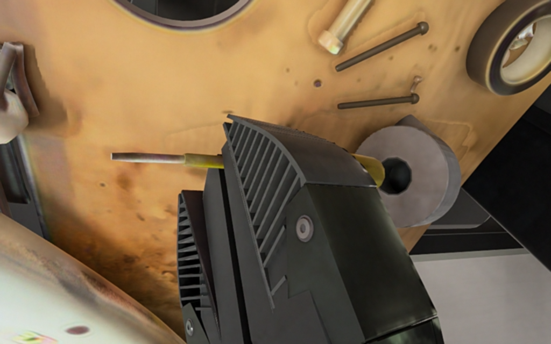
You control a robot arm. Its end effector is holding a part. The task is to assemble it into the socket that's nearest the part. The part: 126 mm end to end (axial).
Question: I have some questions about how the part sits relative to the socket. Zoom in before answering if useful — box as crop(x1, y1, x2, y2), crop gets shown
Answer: crop(350, 140, 450, 240)
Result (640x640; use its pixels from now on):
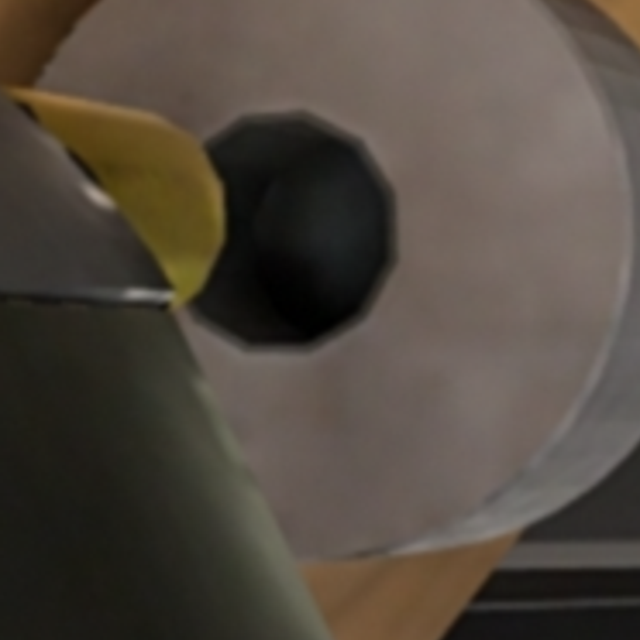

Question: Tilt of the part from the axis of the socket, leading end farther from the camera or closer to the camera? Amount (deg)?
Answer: closer, 6.7 degrees

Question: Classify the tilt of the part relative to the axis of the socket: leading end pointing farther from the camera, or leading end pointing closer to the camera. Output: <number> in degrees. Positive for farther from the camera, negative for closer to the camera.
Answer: -6.7

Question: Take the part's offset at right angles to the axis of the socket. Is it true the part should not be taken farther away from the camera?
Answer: No

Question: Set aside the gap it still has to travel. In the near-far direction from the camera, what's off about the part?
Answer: It's too near the camera.
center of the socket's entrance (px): (275, 232)
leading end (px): (140, 219)
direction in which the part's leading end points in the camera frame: [0.79, 0.05, 0.61]
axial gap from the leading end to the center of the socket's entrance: 28 mm
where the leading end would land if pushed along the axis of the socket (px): (291, 237)
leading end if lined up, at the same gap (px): (123, 214)
